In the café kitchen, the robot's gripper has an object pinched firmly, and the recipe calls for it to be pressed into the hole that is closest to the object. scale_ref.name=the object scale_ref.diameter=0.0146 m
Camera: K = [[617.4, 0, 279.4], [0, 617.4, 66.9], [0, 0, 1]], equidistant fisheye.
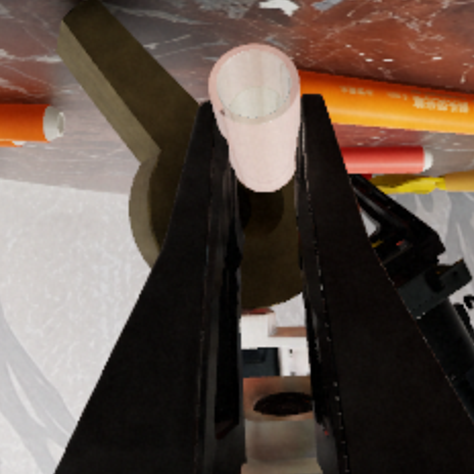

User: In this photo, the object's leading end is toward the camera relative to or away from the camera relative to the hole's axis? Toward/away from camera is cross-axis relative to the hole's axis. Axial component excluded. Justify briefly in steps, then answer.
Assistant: Leading end at [264, 159], hole at [252, 204]
Gap along the axis ≈ 9.3 mm
Pushed straight in, it lands at [249, 164]
Its miss has a component of 6.5 px away from the camera
Scale that way ≈ 4.21 px/mm
Offset = 6.5 / 4.21 = 1.5 mm
So: away

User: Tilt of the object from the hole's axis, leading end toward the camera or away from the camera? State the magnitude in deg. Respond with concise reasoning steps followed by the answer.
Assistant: Leading end at [264, 159]
30 mm back along its center line: [255, 98]
If it were straight, that would be at [331, 136]
The difference has a component of 55.3 px toward the camera
At about 5.45 px/mm, that's 55.3 / 5.45 = 10.1 mm
Its rear end leans asin(10.1 / 30) = 20° that way, so its leading end points away from the camera
So: away, 20°

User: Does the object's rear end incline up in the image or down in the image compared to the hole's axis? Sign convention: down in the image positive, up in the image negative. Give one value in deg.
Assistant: -18
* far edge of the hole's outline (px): [283, 196]
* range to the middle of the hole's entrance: 13.7 cm
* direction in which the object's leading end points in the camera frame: [0.03, 0.47, 0.88]
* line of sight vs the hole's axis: 21°
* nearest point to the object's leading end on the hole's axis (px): [268, 202]
